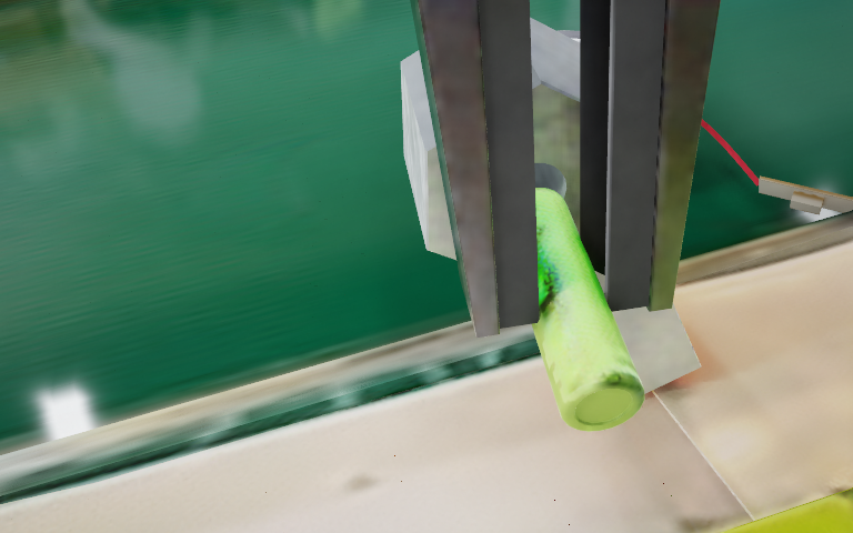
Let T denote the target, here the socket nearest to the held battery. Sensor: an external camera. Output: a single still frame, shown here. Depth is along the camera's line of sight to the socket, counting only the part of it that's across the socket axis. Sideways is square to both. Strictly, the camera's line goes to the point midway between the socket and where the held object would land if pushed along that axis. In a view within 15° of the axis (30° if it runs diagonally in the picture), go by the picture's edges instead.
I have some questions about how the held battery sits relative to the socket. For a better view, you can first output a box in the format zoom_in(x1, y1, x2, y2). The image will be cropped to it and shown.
zoom_in(380, 70, 740, 430)
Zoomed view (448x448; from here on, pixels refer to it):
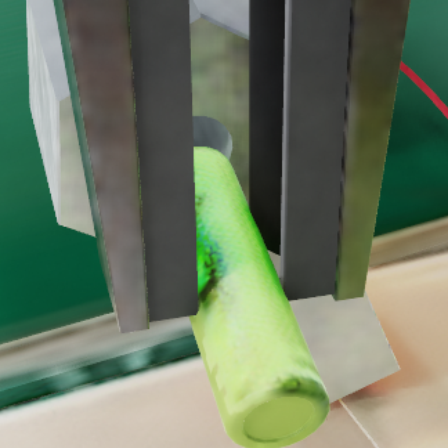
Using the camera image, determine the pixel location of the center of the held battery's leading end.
(189,177)
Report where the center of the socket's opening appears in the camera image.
(188,153)
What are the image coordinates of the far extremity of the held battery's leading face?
(201,206)
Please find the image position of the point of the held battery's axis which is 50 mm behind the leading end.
(274,409)
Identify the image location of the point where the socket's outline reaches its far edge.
(201,184)
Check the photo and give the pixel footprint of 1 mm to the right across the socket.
5.9
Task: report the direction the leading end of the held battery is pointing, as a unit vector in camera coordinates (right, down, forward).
[-0.14, -0.68, 0.72]
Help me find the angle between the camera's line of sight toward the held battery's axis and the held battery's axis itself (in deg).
42 deg
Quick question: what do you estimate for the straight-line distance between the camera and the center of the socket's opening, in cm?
17.5 cm
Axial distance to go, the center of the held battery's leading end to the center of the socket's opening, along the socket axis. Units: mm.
1.6 mm
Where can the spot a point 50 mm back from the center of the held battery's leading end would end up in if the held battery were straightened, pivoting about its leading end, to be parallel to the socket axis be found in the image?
(281,396)
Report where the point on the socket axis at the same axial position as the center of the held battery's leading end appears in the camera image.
(191,158)
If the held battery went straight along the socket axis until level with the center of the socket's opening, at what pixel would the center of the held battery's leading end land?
(187,172)
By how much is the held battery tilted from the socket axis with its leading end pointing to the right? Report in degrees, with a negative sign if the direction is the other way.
2
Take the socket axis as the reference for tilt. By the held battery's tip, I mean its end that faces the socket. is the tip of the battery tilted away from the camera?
no
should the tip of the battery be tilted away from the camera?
yes
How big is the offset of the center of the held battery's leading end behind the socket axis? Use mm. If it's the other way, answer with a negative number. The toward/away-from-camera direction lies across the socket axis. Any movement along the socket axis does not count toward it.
3.8
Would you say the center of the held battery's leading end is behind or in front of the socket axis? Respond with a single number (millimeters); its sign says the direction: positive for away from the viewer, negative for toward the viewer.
3.8
